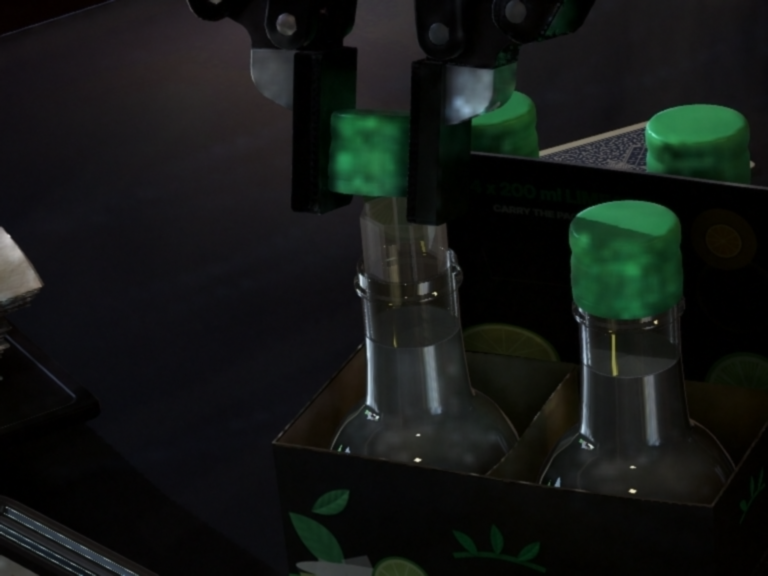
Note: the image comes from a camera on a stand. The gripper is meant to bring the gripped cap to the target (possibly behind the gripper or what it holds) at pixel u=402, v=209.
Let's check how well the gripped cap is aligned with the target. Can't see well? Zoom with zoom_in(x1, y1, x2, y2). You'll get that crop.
zoom_in(290, 30, 510, 250)
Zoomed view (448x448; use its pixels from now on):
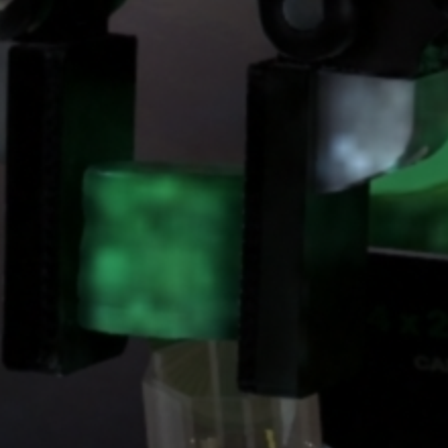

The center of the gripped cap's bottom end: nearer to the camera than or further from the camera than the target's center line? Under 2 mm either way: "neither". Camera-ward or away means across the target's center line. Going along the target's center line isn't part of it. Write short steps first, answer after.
Bottom at (186, 329), target at (228, 366)
Gap along the axis ≈ 4.8 mm
Pushed straight on, it lands at (189, 367)
Its miss has a component of 1.8 px further from the camera
Scale that way ≈ 3.63 px/mm
Offset = 1.8 / 3.63 = 0.5 mm
Final answer: neither

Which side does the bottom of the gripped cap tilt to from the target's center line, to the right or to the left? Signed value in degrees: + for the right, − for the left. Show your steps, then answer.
Bottom at (186, 329)
10 mm back along its center line: (190, 243)
If it were straight, that would be at (179, 250)
The difference has a component of 11.5 px to the right
At about 8.73 px/mm, that's 11.5 / 8.73 = 1.3 mm
Its upper end leans asin(1.3 / 10) = 7° that way, so its bottom points to the left
Final answer: -7

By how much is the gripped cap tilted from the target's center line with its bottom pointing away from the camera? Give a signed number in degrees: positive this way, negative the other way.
-19

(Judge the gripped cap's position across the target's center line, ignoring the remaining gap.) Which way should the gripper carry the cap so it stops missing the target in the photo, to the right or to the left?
It should carry it to the right.

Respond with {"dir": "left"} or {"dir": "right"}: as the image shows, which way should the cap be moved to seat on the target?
{"dir": "right"}
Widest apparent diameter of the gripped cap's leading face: 218 px
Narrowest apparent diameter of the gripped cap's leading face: 20 px
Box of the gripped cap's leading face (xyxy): [77, 319, 295, 340]
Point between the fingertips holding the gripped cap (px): (181, 374)
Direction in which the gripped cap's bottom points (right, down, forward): [-0.04, 0.99, 0.13]
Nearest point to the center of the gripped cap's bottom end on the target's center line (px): (225, 328)
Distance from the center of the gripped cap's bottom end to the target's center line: 4.5 mm
